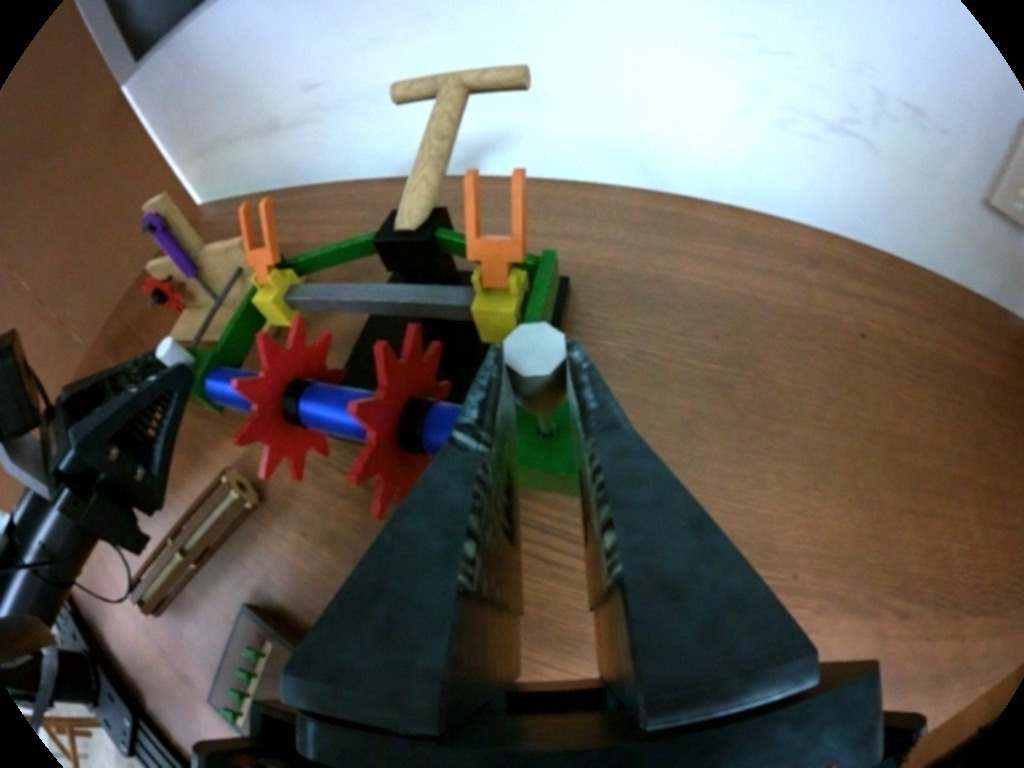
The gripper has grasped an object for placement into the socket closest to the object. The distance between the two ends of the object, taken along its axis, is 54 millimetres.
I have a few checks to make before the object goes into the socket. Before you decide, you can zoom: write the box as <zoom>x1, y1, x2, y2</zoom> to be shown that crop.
<zoom>500, 360, 600, 460</zoom>
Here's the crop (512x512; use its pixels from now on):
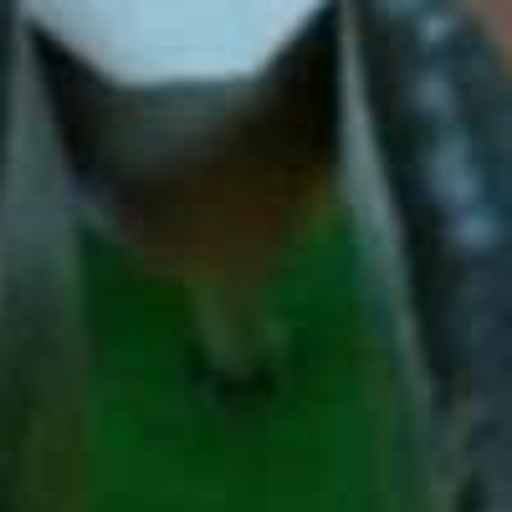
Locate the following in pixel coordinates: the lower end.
[243, 367]
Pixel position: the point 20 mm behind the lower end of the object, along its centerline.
[225, 248]
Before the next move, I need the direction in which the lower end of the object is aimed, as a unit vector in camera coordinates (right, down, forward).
[0.13, 0.45, 0.88]
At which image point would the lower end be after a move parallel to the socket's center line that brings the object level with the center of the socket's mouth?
[244, 374]
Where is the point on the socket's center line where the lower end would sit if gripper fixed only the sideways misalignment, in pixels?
[242, 363]
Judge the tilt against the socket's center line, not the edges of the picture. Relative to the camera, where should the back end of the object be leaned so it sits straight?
Away from the camera
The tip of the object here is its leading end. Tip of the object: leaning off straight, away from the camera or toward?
Away
